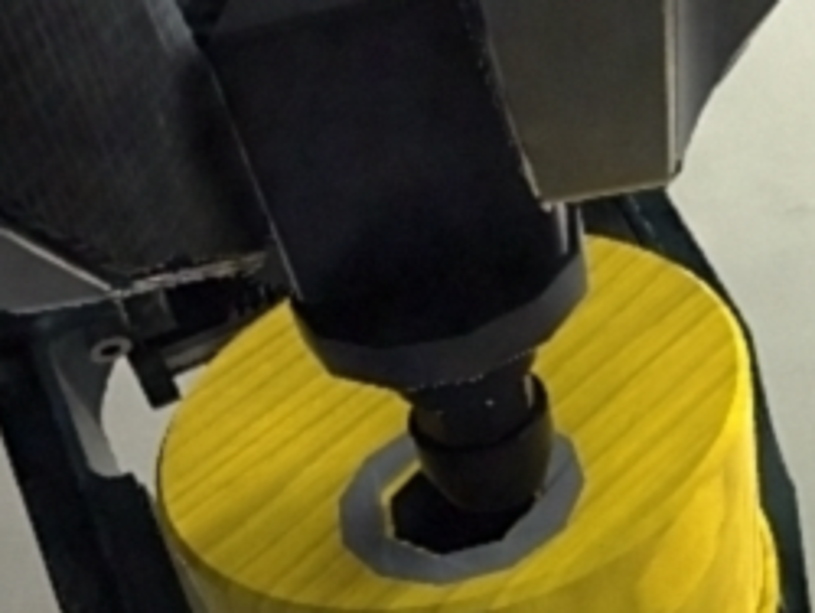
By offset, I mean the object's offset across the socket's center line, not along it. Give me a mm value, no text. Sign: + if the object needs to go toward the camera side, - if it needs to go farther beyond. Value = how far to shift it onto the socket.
-0.8

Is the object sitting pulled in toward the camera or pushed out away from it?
Pulled in toward the camera, 0.8 mm.

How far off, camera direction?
0.8 mm too close to the camera.

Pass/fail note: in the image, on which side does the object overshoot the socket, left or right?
Right
